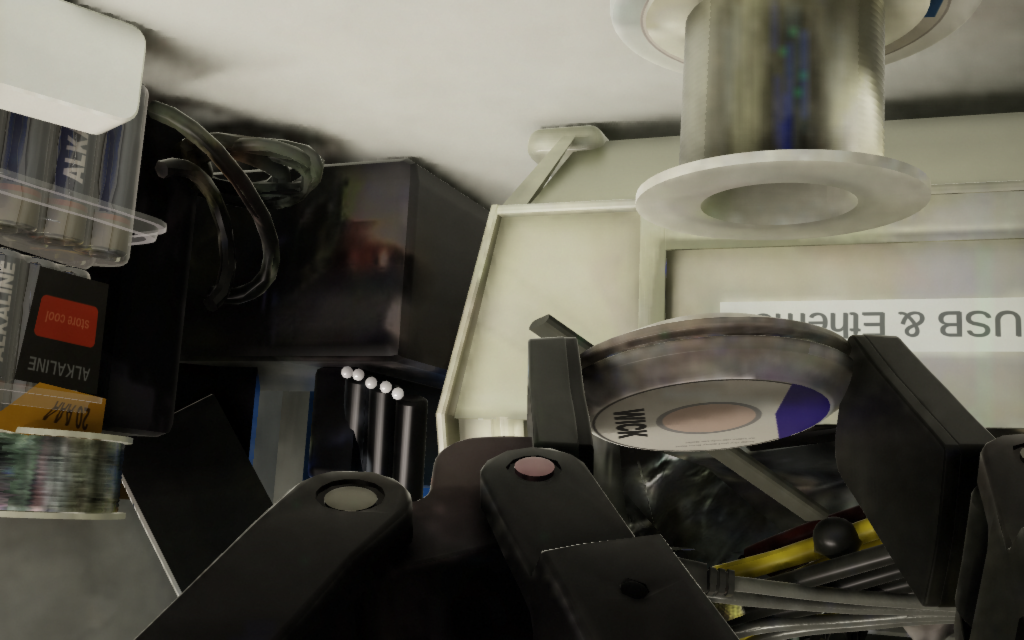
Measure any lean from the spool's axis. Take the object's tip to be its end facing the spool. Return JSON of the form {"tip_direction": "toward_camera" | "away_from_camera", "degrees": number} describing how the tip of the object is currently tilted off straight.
{"tip_direction": "away_from_camera", "degrees": 12}
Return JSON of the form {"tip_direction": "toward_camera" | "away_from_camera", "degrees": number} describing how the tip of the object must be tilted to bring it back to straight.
{"tip_direction": "toward_camera", "degrees": 12}
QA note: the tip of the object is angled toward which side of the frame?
Left
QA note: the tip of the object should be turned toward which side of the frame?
Right
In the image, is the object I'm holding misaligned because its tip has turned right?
No
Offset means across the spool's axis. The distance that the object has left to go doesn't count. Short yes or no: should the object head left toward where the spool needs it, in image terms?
No
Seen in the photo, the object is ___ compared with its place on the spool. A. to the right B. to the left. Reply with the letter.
B
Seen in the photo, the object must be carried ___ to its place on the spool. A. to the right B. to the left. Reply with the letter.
A
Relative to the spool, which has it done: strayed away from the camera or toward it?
away
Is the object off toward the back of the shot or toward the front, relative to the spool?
Toward the back
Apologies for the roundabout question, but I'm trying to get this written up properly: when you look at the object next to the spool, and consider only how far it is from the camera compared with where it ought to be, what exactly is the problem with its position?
It's too far from the camera
